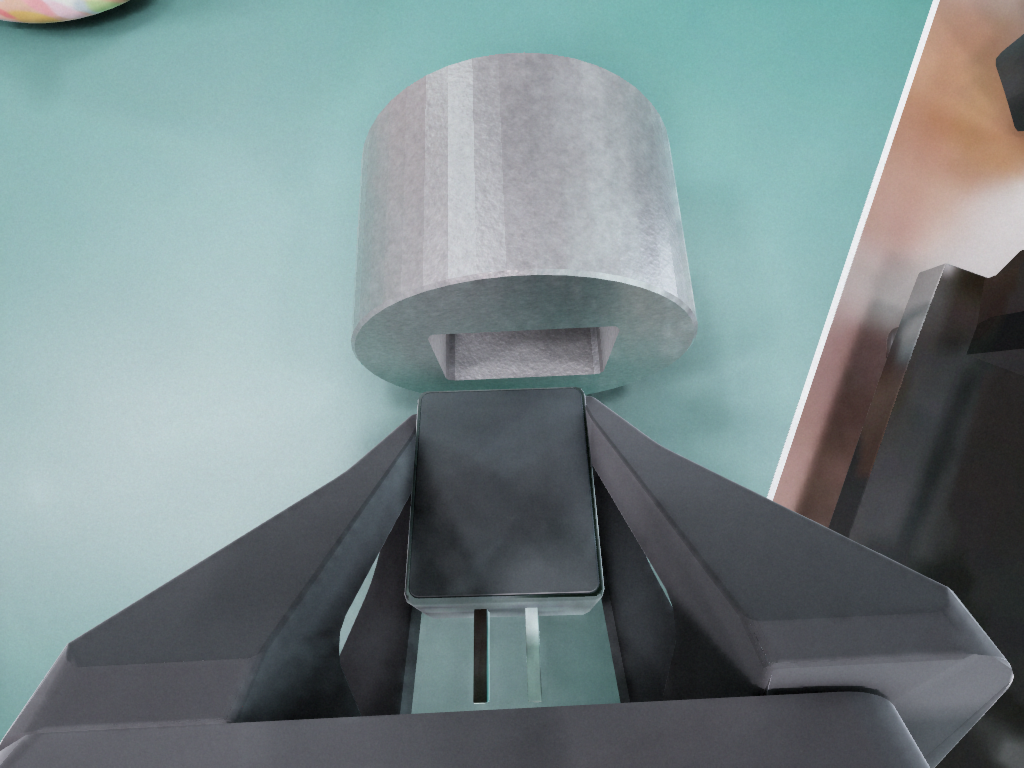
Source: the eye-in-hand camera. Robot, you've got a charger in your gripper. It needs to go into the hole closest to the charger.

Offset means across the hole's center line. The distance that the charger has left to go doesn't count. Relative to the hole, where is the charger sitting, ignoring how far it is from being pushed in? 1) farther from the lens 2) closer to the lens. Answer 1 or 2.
1
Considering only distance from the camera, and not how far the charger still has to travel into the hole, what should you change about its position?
Move it closer to the camera
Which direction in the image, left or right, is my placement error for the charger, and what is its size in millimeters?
Left, 4.8 mm
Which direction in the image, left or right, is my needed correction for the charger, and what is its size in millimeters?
Right, 4.8 mm
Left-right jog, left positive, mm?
-4.8 mm
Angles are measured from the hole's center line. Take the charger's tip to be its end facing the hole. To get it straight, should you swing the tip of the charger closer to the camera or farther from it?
closer
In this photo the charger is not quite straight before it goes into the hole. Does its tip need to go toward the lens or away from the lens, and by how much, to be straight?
Toward the lens, 11°
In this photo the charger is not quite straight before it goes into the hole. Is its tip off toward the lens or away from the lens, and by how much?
Away from the lens, 11°
